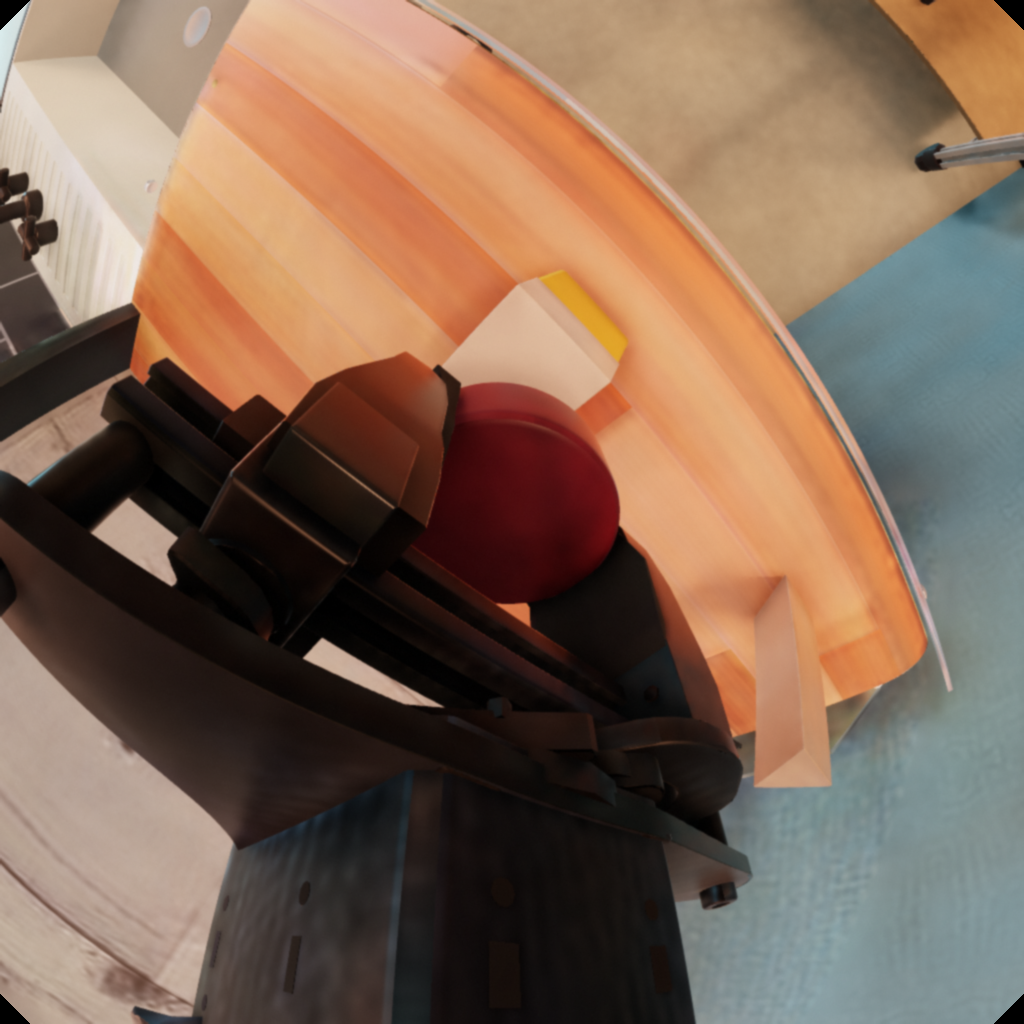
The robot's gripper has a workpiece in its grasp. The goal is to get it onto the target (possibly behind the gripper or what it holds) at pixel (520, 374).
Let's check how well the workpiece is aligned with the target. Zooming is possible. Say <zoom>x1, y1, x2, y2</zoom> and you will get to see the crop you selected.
<zoom>230, 190, 750, 710</zoom>
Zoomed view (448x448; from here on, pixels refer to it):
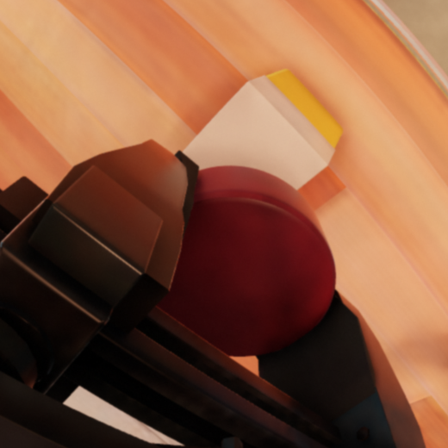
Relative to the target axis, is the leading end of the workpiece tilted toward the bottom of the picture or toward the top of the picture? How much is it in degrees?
Up, 1 degree
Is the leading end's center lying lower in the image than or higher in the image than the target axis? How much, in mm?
Lower, 13.7 mm
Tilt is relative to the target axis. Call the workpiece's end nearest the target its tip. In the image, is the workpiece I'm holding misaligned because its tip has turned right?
No
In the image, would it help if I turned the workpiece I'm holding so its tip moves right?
Yes
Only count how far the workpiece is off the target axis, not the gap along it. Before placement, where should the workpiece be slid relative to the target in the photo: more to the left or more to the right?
It should be slid more to the left.
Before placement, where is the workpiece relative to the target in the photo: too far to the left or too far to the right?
It's too far to the right.
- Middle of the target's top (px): (249,158)
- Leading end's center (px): (232,247)
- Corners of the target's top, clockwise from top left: (247,79), (329,166), (251,228), (179,154)
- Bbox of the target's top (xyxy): [179, 79, 329, 228]
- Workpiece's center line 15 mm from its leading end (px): (227,287)
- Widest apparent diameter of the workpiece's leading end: 177 px
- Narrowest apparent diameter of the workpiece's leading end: 151 px
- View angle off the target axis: 26 degrees
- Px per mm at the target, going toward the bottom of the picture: 3.6
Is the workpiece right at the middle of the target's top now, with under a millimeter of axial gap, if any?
No
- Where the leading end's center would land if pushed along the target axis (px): (262,207)
